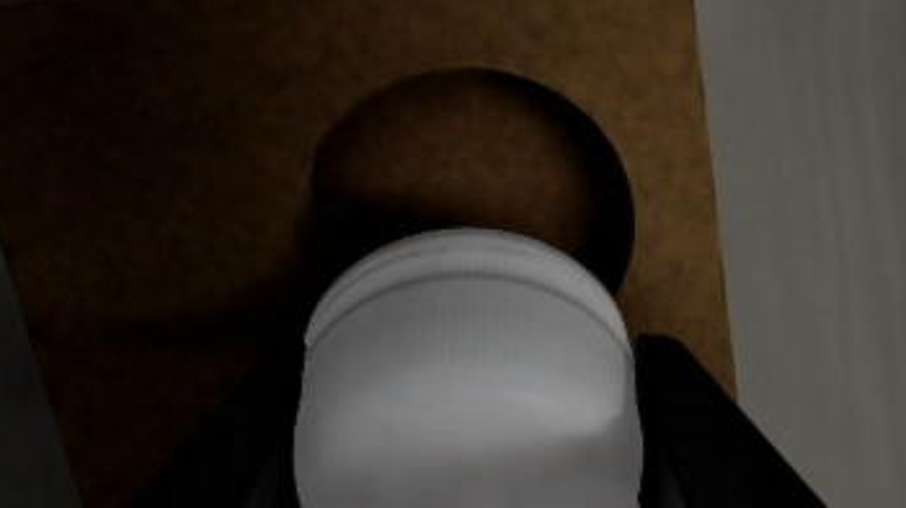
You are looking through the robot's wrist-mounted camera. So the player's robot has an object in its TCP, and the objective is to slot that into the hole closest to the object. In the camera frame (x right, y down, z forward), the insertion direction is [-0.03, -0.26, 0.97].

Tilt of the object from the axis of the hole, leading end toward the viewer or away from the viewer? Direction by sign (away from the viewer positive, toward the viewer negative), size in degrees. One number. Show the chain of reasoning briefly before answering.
If it were straight, the object would be seen about 32° from end-on
It's seen about 42° from end-on
Its back end leans 42 - 32 = 10° away from the viewer, so its leading end points toward the viewer
Final answer: -10
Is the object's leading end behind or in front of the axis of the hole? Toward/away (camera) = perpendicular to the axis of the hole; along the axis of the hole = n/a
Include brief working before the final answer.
Leading end at (466, 362), hole at (465, 231)
Gap along the axis ≈ 8.8 mm
Pushed straight in, it lands at (467, 316)
Its miss has a component of 85.3 px away from the viewer
Scale that way ≈ 8.48 px/mm
Offset = 85.3 / 8.48 = 10.1 mm
Final answer: behind
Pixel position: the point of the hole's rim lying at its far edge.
(463, 380)
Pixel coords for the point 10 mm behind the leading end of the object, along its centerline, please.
(466, 438)
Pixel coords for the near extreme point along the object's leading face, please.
(468, 226)
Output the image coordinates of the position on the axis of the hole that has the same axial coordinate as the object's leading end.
(464, 270)
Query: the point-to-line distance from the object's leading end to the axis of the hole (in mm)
10.1
